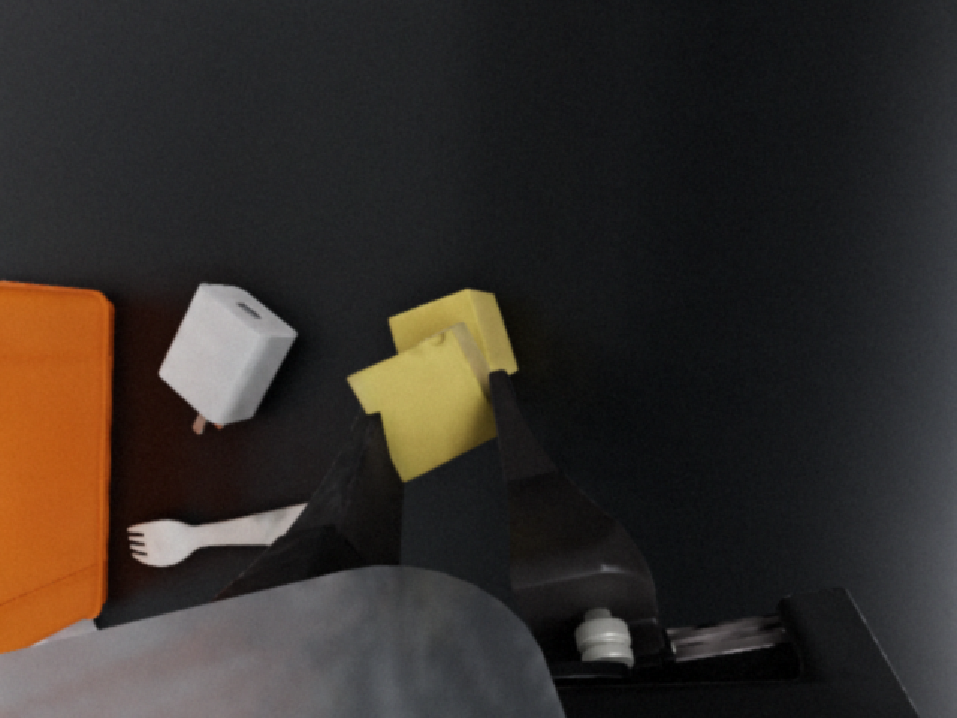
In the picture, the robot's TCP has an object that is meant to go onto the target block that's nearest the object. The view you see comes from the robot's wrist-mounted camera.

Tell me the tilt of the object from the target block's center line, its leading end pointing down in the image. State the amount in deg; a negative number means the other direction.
-6

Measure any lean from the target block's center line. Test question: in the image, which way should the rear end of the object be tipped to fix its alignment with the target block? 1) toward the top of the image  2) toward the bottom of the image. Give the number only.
1

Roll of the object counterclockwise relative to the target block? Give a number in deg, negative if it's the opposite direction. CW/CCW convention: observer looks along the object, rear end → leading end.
11

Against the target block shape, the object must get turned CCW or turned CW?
CW

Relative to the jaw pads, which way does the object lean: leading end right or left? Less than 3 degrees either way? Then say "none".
none

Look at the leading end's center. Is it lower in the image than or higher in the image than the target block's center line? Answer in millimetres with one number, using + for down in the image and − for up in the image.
14

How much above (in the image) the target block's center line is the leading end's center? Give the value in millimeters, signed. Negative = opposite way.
-14

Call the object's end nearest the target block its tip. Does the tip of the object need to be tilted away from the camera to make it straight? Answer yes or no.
no

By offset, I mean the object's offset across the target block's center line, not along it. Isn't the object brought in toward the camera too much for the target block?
Yes

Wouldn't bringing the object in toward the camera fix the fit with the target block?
No

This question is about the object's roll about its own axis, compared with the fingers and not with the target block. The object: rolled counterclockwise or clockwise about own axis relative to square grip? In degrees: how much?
14 degrees counterclockwise
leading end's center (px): (445, 386)
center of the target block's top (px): (438, 347)
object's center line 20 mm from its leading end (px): (435, 397)
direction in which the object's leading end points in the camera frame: [0.11, -0.12, 0.99]
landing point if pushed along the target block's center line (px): (454, 383)
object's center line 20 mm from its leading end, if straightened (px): (421, 392)
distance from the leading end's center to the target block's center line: 15 mm
